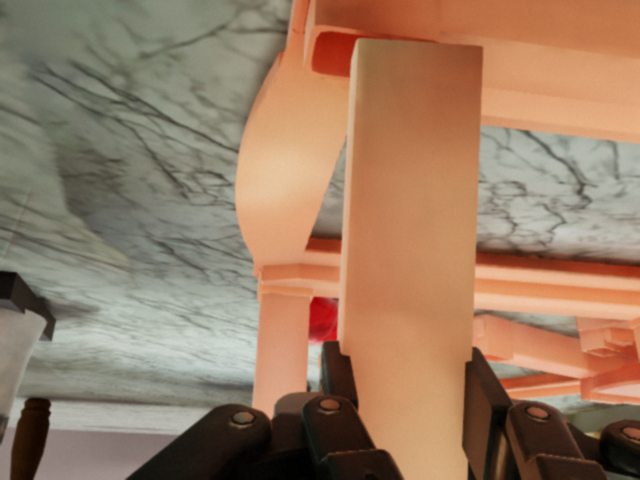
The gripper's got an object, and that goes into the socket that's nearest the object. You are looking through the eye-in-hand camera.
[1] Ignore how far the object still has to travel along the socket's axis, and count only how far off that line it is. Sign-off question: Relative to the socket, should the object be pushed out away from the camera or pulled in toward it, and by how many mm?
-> Out away from the camera, 10.5 mm

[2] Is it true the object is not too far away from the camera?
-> Yes

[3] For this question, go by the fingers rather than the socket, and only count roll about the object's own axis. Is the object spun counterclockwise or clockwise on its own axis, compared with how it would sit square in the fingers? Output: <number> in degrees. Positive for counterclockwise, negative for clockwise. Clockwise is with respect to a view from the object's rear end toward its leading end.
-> 0
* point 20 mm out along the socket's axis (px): (369, 111)
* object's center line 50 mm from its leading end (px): (406, 224)

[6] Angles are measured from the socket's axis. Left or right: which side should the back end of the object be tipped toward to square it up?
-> Right
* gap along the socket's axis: 8.4 mm

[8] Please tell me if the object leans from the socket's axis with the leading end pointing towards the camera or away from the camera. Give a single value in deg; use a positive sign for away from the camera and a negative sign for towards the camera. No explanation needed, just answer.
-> -19
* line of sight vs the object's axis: 69°
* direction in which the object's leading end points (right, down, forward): [0.05, -1.00, 0.06]
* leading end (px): (414, 55)
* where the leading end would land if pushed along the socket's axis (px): (413, 32)
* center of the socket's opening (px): (369, 59)
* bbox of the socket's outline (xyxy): [308, 28, 435, 86]

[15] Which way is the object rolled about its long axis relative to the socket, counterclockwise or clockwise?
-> counterclockwise
